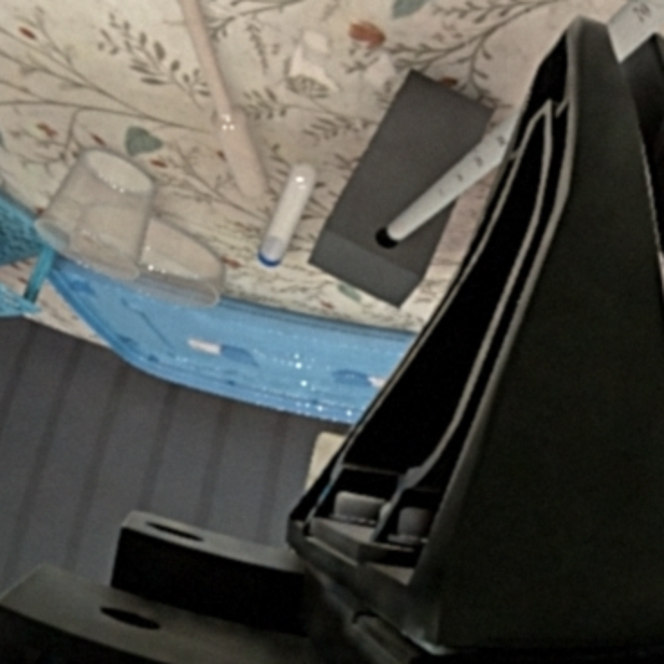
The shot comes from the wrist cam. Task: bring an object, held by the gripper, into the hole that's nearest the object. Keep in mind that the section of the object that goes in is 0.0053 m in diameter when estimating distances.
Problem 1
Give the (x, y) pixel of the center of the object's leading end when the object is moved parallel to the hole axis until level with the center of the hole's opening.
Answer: (395, 232)

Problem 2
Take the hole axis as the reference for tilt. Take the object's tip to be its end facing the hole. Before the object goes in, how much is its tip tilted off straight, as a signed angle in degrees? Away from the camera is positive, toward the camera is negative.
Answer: +11°

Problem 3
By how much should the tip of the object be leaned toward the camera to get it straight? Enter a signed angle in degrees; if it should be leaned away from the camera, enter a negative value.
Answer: 11°

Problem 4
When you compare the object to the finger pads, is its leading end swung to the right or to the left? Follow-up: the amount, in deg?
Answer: 0 degrees

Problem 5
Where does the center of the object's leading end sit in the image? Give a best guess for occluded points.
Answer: (395, 231)

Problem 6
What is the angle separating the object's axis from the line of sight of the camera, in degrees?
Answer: 17 degrees

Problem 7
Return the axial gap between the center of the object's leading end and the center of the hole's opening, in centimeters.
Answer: 0.02 cm

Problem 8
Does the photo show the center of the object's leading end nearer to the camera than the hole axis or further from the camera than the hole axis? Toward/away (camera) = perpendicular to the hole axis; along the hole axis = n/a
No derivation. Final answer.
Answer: Further

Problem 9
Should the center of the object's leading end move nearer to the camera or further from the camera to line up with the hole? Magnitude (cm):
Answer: Nearer, 0.31 cm

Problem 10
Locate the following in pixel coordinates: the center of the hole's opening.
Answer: (386, 238)
